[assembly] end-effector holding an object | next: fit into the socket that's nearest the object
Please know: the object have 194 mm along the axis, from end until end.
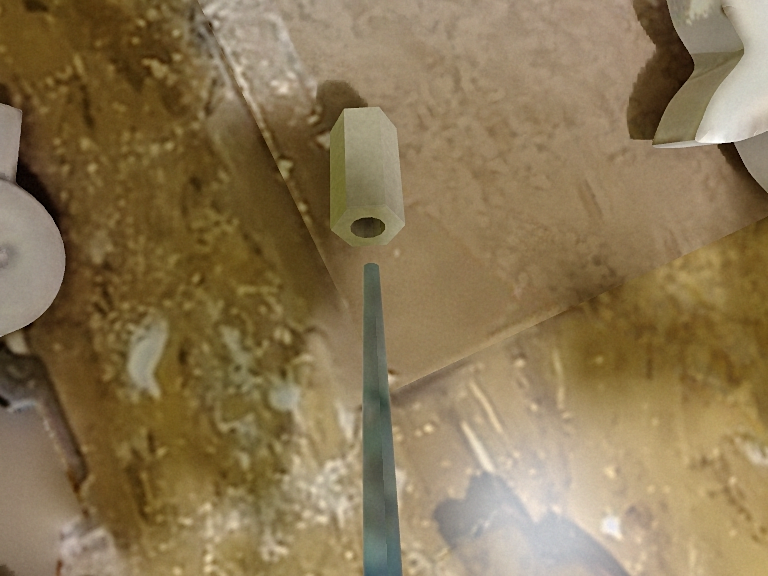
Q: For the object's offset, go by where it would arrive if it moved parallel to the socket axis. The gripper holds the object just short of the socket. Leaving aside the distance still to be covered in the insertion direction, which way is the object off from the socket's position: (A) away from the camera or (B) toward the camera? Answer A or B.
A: B
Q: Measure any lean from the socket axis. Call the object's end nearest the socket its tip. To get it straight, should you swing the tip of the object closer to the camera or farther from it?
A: closer
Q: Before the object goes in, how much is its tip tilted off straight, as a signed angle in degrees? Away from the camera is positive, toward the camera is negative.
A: +2°
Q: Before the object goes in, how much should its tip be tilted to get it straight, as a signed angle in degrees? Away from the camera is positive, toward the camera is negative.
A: -2°
